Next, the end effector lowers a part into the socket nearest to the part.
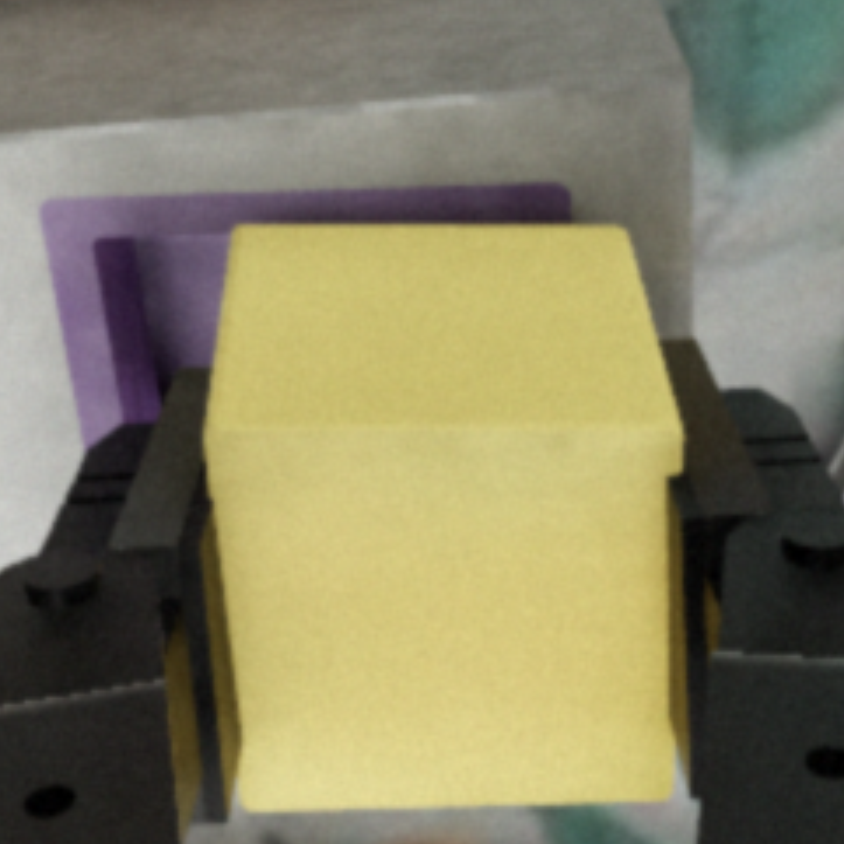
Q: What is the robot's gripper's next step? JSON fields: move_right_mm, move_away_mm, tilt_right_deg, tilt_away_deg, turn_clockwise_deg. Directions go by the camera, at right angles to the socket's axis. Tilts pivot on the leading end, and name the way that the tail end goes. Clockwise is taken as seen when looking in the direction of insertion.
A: {"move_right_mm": -10.6, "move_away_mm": 3.4, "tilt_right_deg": 2, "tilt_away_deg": 4, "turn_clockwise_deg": -1}
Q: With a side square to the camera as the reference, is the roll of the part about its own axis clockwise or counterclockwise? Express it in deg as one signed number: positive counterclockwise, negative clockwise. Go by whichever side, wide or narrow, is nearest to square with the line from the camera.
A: 1
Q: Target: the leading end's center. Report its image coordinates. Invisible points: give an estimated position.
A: (439, 394)
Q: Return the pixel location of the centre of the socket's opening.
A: (330, 409)
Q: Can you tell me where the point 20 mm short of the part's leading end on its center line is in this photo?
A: (444, 520)
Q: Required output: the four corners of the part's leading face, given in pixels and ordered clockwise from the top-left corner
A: (231, 222), (627, 201), (632, 553), (267, 571)
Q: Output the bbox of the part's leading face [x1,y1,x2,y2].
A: [231, 201, 632, 571]
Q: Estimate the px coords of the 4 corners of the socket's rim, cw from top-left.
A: (91, 241), (526, 204), (544, 560), (153, 593)
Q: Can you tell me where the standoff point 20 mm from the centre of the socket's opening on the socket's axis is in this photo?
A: (330, 547)
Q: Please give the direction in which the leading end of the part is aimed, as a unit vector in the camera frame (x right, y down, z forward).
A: [0.00, -0.35, 0.94]
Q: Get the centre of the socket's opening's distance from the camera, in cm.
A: 16.8 cm
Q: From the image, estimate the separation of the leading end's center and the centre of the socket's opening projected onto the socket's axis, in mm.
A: 3.3 mm
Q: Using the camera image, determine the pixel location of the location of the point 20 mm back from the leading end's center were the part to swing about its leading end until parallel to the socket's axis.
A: (453, 534)
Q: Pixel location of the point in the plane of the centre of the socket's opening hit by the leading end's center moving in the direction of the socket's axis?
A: (437, 374)
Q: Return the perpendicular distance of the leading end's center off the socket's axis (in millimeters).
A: 11.1 mm
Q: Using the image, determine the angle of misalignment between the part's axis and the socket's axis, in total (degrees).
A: 5°
